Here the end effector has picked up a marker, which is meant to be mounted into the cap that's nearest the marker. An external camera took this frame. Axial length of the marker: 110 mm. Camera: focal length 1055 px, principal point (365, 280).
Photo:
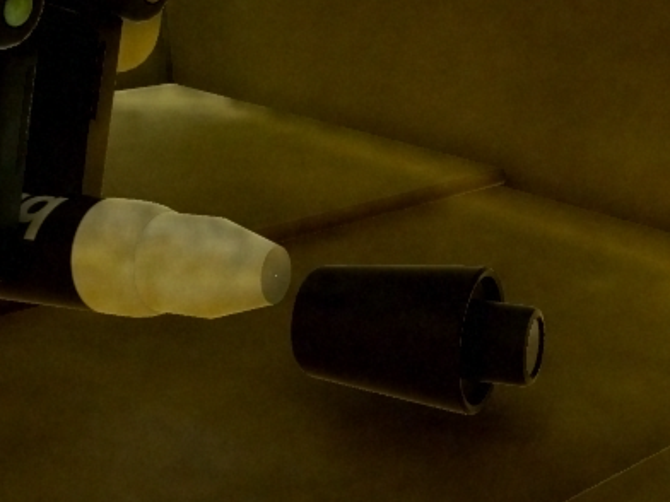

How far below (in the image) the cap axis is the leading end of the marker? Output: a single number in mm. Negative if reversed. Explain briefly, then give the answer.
Leading end at (276, 275), cap at (318, 320)
Gap along the axis ≈ 6.2 mm
Pushed straight in, it lands at (316, 279)
Its miss has a component of 40.7 px toward the top of the picture
Scale that way ≈ 7.38 px/mm
Offset = 40.7 / 7.38 = 5.5 mm
So: -5.5
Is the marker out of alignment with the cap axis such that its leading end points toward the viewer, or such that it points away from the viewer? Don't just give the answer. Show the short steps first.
Leading end at (276, 275)
30 mm back along its center line: (103, 254)
If it were straight, that would be at (99, 256)
The difference has a component of 3.6 px away from the viewer
At about 4.29 px/mm, that's 3.6 / 4.29 = 0.8 mm
Its rear end leans asin(0.8 / 30) = 2° that way, so its leading end points toward the viewer
So: toward
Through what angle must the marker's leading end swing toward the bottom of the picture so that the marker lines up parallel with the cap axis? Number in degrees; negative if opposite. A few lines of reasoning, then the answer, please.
Leading end at (276, 275)
30 mm back along its center line: (103, 254)
If it were straight, that would be at (99, 256)
The difference has a component of 2.2 px toward the top of the picture
At about 6.71 px/mm, that's 2.2 / 6.71 = 0.3 mm
Its rear end leans asin(0.3 / 30) = 1° that way, so its leading end points toward the bottom of the picture
So: -1
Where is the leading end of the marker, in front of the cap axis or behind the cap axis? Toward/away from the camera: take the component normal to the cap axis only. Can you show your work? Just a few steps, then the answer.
Leading end at (276, 275), cap at (318, 320)
Gap along the axis ≈ 6.2 mm
Pushed straight in, it lands at (316, 279)
Its miss has a component of 7.3 px toward the viewer
Scale that way ≈ 3.31 px/mm
Offset = 7.3 / 3.31 = 2.2 mm
So: in front
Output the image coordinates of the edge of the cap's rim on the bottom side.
(312, 374)
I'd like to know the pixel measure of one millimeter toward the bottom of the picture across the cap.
7.3
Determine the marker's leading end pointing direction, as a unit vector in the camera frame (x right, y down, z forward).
[0.89, 0.10, -0.43]
